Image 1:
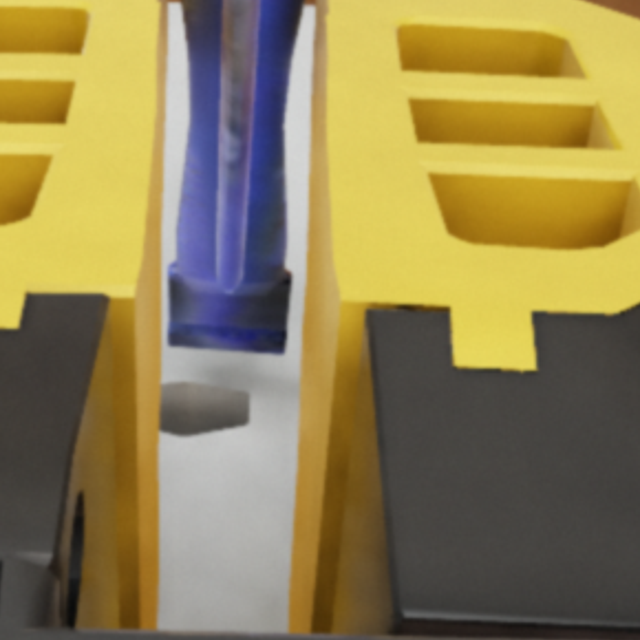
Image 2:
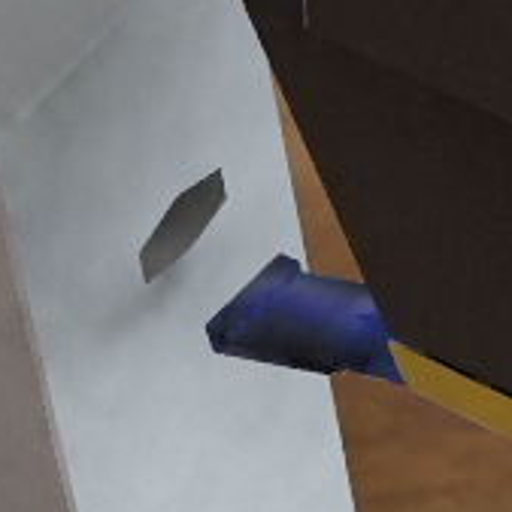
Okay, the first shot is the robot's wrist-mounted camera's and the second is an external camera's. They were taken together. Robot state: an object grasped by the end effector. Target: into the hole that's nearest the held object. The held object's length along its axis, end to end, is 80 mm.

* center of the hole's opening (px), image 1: (185, 408)
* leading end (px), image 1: (227, 337)
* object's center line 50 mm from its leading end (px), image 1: (239, 63)
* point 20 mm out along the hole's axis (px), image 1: (182, 293)
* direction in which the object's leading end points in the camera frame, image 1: [0.00, 0.53, 0.85]
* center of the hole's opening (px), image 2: (182, 223)
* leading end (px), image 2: (244, 302)
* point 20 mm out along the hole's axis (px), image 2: (371, 287)
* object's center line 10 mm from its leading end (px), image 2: (334, 322)
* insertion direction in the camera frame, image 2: [-0.79, -0.26, 0.56]
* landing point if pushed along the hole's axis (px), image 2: (161, 273)
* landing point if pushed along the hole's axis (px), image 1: (226, 387)
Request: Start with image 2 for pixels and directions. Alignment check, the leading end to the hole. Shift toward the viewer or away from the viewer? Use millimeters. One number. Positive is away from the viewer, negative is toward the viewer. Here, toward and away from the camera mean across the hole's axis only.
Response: +1
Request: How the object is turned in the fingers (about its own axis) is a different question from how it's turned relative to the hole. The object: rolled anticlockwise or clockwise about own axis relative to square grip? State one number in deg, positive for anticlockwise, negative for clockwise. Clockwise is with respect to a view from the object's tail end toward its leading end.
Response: -2
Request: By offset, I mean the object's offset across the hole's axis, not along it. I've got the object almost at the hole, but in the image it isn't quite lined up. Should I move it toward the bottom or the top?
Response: top
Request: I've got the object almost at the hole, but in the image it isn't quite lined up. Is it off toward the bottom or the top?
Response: bottom
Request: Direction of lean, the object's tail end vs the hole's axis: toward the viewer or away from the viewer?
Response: toward
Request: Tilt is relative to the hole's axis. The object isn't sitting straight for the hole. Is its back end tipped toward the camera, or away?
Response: Toward
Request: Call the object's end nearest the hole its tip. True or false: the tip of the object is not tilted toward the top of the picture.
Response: True
